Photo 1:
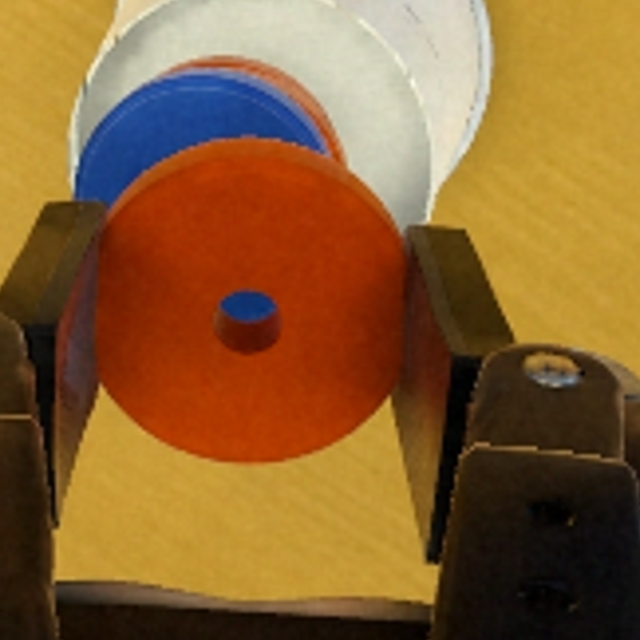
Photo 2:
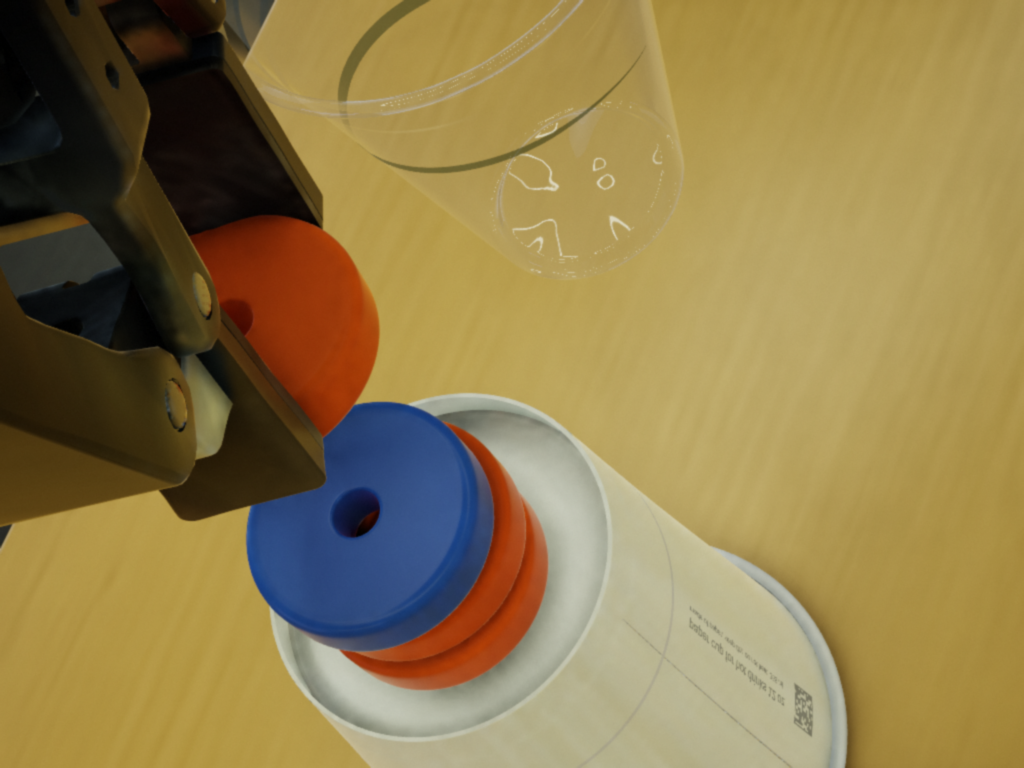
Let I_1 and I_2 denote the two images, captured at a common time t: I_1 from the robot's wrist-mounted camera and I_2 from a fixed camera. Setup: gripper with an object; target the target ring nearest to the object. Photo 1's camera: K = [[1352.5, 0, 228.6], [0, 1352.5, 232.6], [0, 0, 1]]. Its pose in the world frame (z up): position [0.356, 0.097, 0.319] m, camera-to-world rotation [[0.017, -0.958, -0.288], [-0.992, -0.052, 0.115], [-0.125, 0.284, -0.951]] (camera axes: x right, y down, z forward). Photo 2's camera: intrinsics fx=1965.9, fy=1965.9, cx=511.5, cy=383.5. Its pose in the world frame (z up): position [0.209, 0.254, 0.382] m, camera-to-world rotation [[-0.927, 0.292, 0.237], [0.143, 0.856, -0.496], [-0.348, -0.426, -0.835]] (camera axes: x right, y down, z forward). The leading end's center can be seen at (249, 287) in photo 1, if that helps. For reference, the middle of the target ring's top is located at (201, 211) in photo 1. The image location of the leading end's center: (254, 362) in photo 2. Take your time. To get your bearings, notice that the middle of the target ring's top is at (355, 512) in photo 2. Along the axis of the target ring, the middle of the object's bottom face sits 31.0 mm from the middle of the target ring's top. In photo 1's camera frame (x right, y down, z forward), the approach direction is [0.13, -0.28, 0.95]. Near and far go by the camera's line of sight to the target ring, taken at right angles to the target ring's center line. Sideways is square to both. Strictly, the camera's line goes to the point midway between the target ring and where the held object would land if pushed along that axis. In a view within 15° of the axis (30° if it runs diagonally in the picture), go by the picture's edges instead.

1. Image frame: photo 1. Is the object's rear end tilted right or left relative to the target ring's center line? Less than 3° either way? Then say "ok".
right
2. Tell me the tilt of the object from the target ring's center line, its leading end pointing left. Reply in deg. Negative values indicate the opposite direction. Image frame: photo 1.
+6.9
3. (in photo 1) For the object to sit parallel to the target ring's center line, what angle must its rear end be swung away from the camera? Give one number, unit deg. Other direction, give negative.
-2.3
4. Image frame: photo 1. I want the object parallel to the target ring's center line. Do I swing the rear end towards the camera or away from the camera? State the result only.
towards
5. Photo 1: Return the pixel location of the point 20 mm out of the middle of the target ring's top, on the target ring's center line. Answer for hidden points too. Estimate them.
(178, 253)
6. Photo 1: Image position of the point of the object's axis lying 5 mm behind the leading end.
(248, 304)
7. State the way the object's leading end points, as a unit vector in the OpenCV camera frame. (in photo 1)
[0.03, -0.36, 0.93]
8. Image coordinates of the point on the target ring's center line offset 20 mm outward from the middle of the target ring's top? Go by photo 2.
(295, 458)
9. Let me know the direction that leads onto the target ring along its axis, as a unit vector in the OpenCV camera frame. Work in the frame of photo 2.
[0.35, 0.43, 0.84]
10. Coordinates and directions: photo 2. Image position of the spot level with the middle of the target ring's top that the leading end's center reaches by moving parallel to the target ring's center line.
(348, 452)
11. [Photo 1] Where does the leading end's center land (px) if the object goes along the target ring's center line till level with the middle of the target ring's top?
(273, 215)
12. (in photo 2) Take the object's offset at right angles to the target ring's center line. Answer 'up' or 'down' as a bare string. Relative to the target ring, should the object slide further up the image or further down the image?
down
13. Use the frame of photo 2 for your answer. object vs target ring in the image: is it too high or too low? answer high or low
high
